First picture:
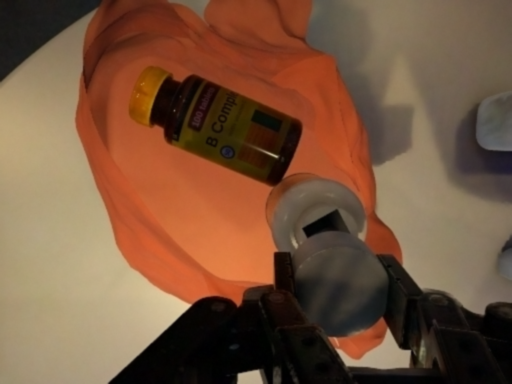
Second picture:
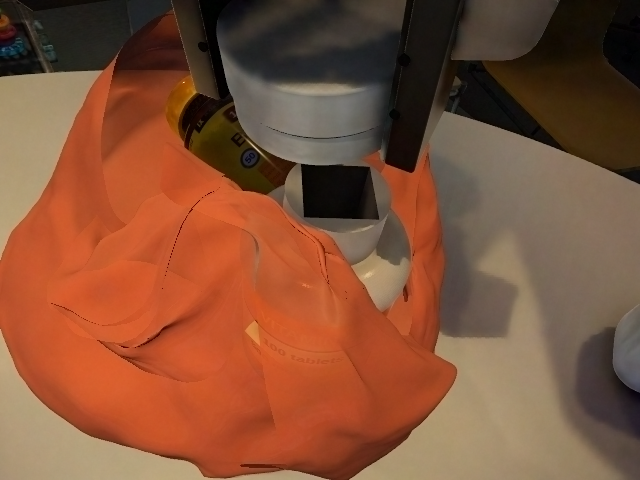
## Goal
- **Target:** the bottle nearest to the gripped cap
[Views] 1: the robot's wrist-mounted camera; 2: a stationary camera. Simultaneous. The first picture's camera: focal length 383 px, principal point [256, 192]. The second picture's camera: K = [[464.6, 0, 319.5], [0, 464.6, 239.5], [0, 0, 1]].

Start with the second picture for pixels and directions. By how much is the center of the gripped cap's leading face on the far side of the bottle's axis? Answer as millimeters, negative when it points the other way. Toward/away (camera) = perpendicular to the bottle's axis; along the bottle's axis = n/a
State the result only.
-6
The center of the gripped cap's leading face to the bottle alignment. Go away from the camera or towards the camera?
away
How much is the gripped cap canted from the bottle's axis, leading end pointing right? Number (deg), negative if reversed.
6
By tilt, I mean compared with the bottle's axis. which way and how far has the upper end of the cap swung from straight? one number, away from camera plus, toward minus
-8°
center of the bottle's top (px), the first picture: [329, 235]
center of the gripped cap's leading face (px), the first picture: [332, 272]
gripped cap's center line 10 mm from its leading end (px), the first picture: [336, 283]
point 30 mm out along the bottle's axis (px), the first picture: [344, 250]
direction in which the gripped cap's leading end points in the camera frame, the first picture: [0.03, -0.26, 0.97]
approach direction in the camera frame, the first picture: [-0.04, -0.10, 0.99]
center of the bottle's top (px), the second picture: [338, 190]
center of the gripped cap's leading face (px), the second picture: [322, 98]
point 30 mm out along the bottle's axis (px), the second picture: [358, 102]
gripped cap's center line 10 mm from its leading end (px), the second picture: [322, 59]
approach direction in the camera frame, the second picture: [-0.12, 0.60, 0.79]
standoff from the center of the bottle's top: 34 mm
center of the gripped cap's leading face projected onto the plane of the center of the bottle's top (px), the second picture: [306, 201]
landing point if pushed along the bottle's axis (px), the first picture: [317, 251]
